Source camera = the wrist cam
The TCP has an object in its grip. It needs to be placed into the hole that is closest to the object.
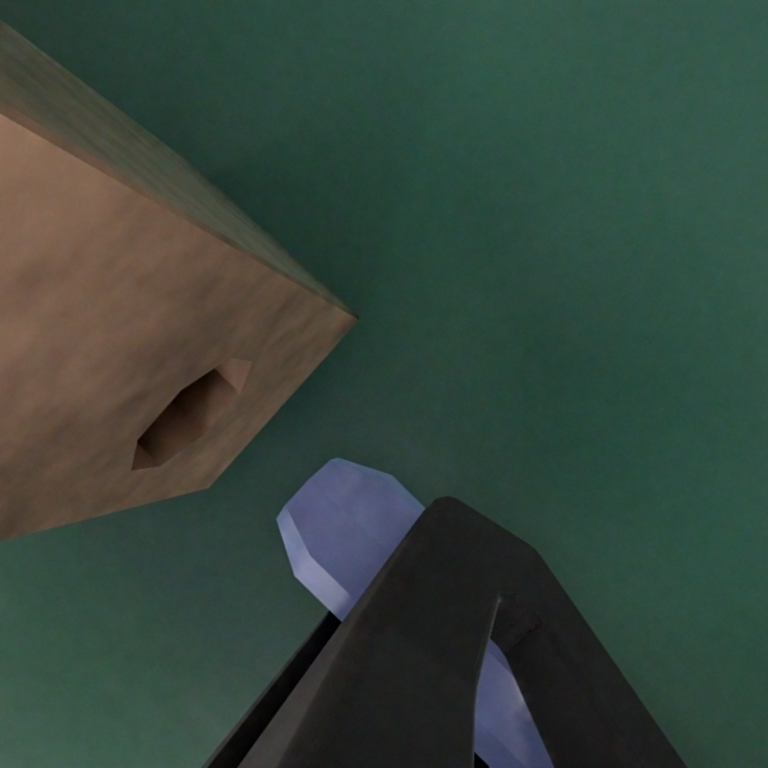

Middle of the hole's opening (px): (193, 414)
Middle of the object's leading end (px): (307, 487)
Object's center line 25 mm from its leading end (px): (466, 643)
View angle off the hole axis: 73°
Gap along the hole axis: 15.3 mm
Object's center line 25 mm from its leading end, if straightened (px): (466, 644)

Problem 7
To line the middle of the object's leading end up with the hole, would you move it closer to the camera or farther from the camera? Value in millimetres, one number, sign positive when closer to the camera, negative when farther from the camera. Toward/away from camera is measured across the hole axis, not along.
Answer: 1.7

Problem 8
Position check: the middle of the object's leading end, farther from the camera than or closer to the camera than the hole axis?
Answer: Farther

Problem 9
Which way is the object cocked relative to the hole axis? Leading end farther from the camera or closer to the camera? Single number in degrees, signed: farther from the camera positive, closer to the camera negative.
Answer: -1

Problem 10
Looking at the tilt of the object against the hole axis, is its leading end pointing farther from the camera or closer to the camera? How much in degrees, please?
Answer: Closer, 1°

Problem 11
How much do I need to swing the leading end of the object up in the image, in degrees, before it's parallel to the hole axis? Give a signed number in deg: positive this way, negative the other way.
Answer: 0
